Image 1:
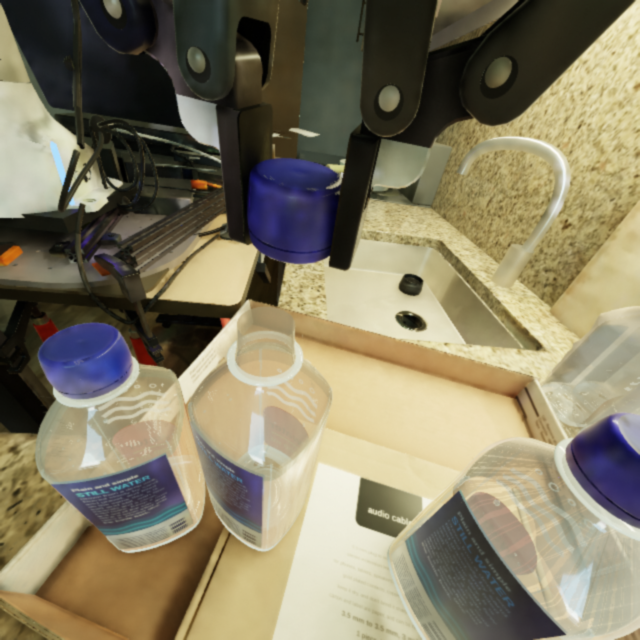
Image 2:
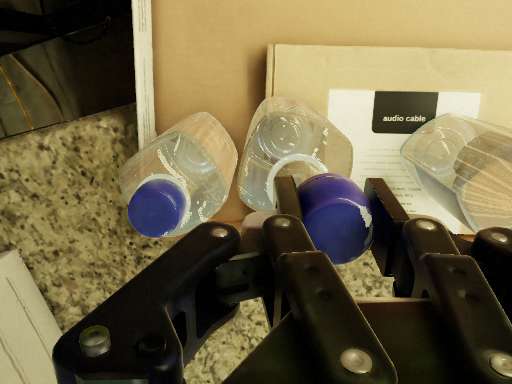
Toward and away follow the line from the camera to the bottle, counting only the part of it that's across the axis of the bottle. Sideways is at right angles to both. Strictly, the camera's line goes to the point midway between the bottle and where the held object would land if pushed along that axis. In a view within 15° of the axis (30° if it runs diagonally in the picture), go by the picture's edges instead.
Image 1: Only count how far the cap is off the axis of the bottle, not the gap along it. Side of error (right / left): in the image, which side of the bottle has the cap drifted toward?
Right

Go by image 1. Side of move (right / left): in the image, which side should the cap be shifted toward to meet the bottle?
Left

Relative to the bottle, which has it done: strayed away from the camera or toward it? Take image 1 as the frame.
away

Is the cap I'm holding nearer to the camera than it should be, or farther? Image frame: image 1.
It's farther than it should be.

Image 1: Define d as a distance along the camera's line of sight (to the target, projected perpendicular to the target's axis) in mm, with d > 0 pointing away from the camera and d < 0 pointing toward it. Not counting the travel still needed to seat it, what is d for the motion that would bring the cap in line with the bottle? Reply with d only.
-4

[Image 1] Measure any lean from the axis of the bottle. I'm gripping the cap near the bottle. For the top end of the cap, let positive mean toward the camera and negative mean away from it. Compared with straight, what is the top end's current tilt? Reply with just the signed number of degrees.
9

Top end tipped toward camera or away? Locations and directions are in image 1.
toward

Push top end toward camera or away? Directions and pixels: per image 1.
away
